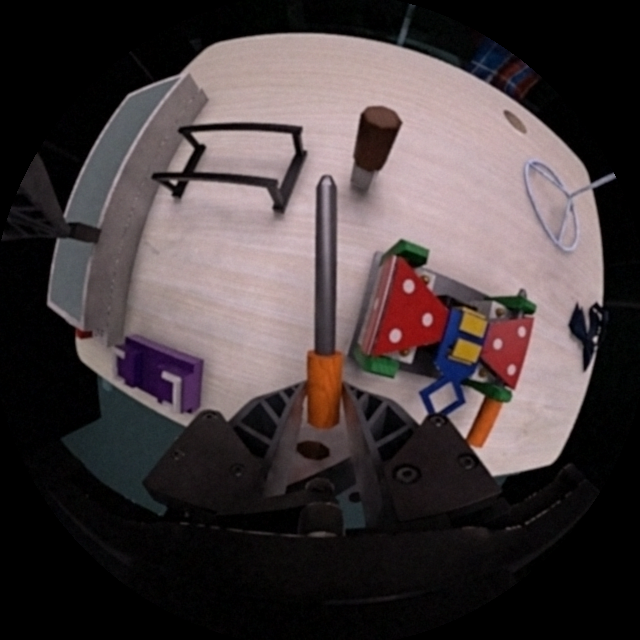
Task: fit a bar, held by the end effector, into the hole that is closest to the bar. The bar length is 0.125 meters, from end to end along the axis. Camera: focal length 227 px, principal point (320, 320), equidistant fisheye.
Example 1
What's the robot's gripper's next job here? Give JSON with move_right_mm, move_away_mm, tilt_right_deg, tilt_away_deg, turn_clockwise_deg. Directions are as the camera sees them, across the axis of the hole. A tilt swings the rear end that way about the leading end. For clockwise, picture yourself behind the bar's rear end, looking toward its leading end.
{"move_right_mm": -1.6, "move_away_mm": -2.7, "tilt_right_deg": 10, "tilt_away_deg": 7, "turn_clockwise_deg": 0}
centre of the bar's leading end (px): (323, 420)
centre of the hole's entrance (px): (313, 449)
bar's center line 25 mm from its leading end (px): (324, 379)
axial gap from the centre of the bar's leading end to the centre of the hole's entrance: 19 mm
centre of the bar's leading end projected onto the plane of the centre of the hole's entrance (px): (316, 447)
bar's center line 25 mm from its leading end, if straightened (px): (333, 378)
